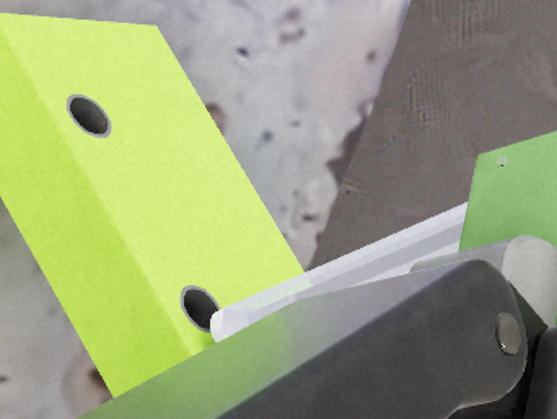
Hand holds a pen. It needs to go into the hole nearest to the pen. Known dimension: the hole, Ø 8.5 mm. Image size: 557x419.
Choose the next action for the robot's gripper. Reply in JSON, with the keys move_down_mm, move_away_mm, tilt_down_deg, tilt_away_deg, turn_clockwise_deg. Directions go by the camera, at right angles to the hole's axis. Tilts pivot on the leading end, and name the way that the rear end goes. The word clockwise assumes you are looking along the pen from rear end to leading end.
{"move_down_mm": -5.7, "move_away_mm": 3.7, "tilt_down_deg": -11, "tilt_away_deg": 1, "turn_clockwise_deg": 0}
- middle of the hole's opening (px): [201, 308]
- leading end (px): [222, 332]
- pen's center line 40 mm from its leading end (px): [404, 255]
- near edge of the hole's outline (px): [189, 317]
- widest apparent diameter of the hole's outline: 47 px
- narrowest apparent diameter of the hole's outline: 28 px
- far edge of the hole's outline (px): [213, 300]
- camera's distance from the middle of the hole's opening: 20.0 cm
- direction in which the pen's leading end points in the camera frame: [-0.84, 0.36, 0.42]
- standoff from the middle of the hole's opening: 3.2 mm
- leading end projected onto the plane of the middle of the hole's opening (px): [210, 340]
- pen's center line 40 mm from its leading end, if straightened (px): [381, 215]
